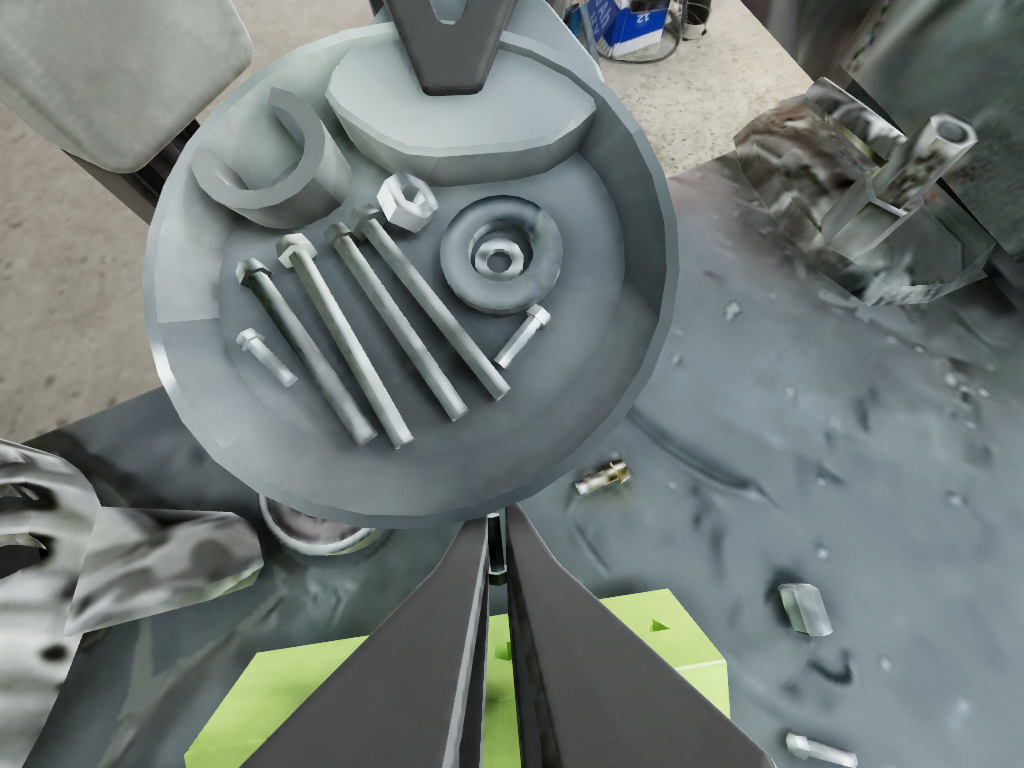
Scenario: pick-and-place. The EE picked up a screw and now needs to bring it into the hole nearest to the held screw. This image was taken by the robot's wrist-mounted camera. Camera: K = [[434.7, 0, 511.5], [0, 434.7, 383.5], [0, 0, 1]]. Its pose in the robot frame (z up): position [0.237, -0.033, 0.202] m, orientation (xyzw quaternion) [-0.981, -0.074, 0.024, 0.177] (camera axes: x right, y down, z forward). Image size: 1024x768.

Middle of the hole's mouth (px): [507, 651]
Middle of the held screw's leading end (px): [498, 581]
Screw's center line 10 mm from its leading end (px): [494, 541]
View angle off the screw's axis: 66°
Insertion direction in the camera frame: [0.11, 0.99, 0.09]
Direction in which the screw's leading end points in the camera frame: [0.10, 0.99, 0.00]
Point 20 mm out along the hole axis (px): [499, 576]
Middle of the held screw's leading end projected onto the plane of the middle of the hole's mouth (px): [507, 653]
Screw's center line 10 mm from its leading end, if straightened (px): [494, 542]
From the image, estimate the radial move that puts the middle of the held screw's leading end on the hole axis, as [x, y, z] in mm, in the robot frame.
[0.0, 0.3, -0.6]
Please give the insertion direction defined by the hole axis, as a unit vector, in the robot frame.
[0.23, -0.87, -0.44]
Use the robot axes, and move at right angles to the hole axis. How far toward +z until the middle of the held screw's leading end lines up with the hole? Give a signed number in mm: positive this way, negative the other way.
-1
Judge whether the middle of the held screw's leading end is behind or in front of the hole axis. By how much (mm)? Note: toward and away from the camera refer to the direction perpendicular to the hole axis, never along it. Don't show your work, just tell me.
1 mm in front
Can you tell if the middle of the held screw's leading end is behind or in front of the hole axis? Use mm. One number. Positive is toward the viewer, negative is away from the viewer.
+1
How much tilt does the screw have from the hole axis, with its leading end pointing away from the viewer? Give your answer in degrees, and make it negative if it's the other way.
-5
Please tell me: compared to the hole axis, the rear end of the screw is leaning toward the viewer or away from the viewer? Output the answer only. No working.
Away
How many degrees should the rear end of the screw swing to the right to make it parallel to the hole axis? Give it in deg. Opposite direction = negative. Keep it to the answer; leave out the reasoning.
-1
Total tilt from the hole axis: 5°
